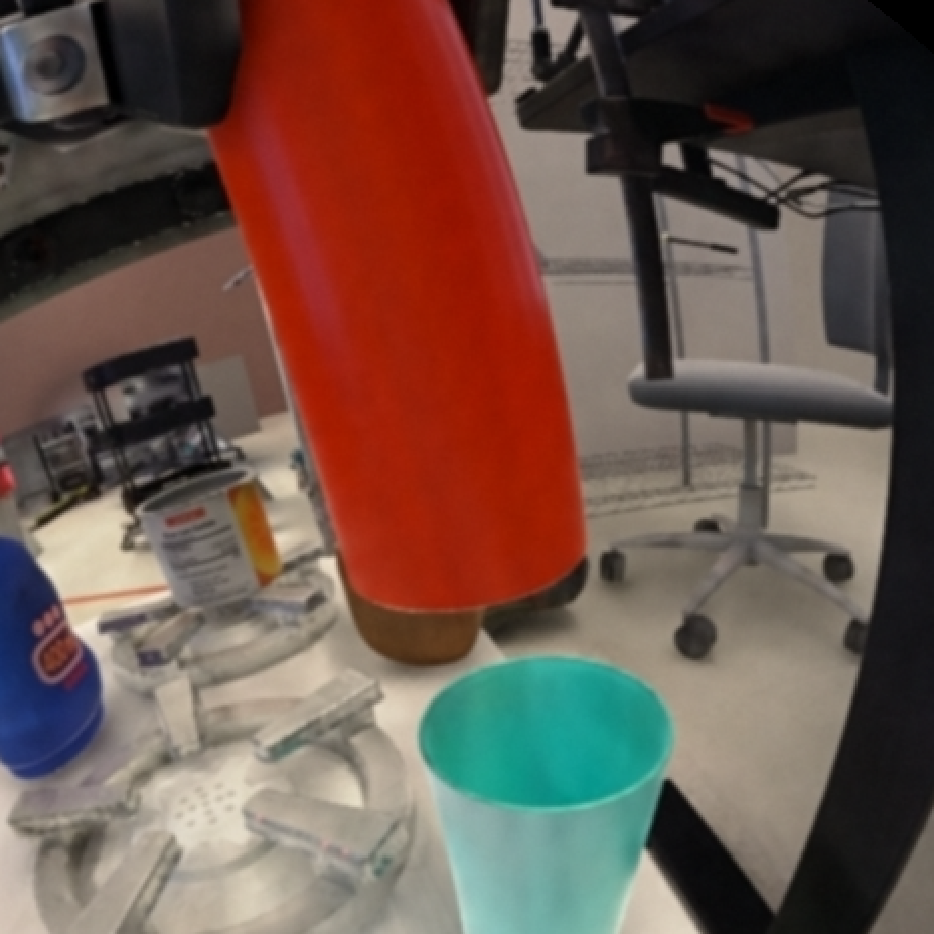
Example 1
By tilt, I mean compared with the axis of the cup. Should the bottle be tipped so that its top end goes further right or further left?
right

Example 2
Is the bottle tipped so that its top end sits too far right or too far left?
left

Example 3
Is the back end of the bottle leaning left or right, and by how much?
Left, 3°

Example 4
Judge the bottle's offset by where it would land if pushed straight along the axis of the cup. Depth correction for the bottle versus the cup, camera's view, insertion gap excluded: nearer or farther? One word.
farther

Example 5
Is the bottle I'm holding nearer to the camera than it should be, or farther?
It's nearer than it should be.

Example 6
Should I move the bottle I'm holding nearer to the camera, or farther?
I should move it farther.

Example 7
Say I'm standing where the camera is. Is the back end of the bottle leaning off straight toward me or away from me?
Toward

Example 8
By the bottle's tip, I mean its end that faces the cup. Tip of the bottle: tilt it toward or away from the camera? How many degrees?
Toward, 3°

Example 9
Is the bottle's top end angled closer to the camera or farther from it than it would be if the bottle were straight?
It's angled closer to the camera.

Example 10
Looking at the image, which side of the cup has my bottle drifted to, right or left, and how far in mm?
Left, 11 mm

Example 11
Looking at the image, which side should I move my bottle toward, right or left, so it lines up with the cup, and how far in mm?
Right, 11 mm

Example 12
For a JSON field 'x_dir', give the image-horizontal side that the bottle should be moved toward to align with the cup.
right
